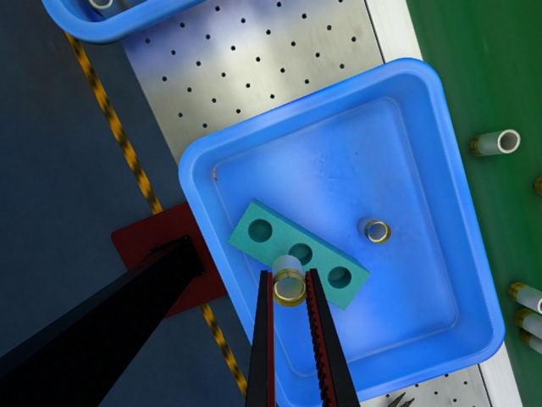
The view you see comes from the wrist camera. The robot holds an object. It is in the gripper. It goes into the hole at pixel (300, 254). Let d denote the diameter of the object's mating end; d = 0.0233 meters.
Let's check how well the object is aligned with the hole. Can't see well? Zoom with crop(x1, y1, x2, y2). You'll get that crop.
crop(220, 200, 330, 310)
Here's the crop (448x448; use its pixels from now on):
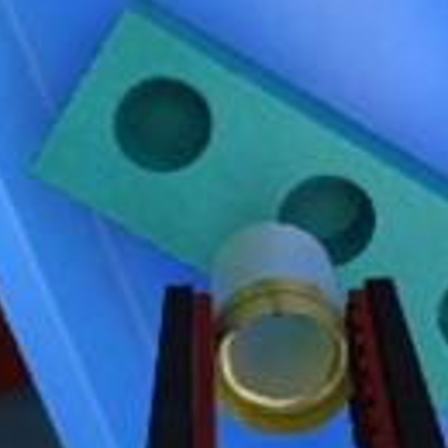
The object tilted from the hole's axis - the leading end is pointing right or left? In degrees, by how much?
2° right
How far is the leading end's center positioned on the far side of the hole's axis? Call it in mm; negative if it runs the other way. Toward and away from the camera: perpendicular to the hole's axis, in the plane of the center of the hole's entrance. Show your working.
Leading end at [271, 275], hole at [326, 221]
Gap along the axis ≈ 42.7 mm
Pushed straight in, it lands at [258, 199]
Its miss has a component of 38.7 px towards the camera
Scale that way ≈ 3.93 px/mm
Offset = 38.7 / 3.93 = 9.8 mm
Answer: -9.8
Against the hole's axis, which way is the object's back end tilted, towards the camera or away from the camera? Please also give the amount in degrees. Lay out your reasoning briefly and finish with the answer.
If it were straight, the object would be seen about 25° from end-on
It's seen about 31° from end-on
Its back end leans 31 - 25 = 6° away from the camera, so its leading end points towards the camera
Answer: 6° away
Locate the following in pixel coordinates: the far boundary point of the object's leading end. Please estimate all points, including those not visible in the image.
[286, 326]
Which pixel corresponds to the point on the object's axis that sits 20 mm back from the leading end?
[279, 337]
